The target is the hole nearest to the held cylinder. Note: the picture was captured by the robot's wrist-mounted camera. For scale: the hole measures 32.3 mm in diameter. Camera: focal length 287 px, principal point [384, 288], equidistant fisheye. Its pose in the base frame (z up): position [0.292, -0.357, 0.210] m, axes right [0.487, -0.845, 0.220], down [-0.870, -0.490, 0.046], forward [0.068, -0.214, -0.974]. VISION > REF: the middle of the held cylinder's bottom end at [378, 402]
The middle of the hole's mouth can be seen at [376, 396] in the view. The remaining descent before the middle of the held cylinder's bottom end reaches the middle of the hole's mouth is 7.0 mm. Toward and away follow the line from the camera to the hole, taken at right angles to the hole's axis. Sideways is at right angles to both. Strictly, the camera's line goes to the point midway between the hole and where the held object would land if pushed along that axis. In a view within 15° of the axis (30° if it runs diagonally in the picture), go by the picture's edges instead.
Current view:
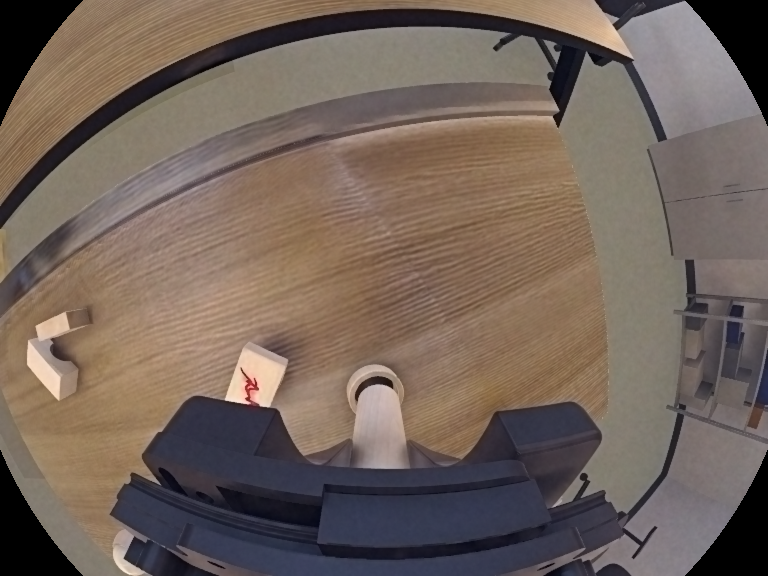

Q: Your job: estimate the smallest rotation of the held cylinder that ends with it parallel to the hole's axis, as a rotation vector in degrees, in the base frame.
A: [9, 8, 0]

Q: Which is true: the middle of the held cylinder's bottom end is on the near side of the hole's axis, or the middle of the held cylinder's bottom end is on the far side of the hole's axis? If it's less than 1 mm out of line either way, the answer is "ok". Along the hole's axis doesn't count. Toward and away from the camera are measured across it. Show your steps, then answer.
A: Leading end at [378, 402], hole at [376, 396]
Gap along the axis ≈ 7.0 mm
Pushed straight in, it lands at [376, 399]
Its miss has a component of 2.0 px to the far side
Scale that way ≈ 1.18 px/mm
Offset = 2.0 / 1.18 = 1.7 mm
So: Far side

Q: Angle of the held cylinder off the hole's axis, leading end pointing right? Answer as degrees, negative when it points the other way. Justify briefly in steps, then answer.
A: Leading end at [378, 402]
50 mm back along its center line: [378, 442]
If it were straight, that would be at [396, 438]
The difference has a component of 17.4 px left
At about 1.76 px/mm, that's 17.4 / 1.76 = 9.9 mm
Its back end leans asin(9.9 / 50) = 11° that way, so its leading end points right
So: 11

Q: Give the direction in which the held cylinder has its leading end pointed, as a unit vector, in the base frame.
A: [0.13, -0.15, -0.98]
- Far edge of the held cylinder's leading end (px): [386, 418]
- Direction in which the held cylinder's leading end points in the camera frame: [-0.02, -0.09, 1.00]
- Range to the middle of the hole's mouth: 21.8 cm
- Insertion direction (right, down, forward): [-0.22, -0.05, 0.97]
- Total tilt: 12°
